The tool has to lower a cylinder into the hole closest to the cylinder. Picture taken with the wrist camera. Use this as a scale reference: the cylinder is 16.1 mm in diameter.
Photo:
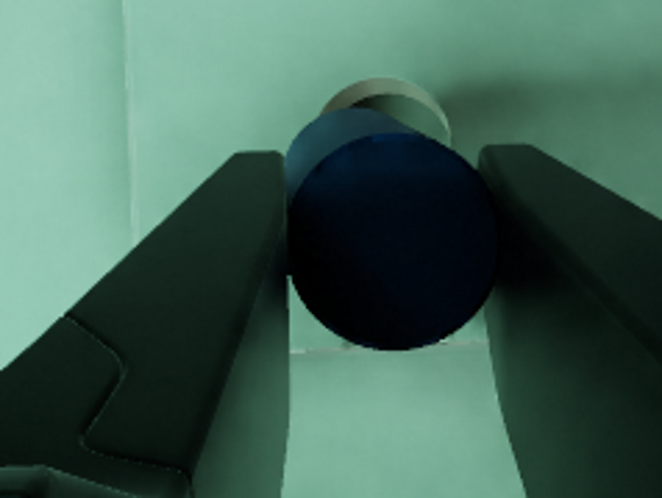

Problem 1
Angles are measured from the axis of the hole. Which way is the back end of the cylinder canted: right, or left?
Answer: It's canted right.

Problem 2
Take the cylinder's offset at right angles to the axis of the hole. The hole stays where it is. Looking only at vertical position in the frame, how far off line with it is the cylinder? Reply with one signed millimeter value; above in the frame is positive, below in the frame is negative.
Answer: -5.0 mm

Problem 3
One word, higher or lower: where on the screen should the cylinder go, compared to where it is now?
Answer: higher

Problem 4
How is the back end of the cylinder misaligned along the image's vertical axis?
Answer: Tilted down

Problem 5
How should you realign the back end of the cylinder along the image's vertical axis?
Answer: Tilt it up

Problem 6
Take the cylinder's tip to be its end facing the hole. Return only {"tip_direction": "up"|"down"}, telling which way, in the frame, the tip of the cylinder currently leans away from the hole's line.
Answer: {"tip_direction": "up"}

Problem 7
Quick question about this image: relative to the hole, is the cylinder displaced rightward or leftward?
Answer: It's displaced leftward.

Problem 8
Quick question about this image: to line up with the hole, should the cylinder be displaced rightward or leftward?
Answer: It should be displaced rightward.

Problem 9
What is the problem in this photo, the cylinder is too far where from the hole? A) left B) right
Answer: A
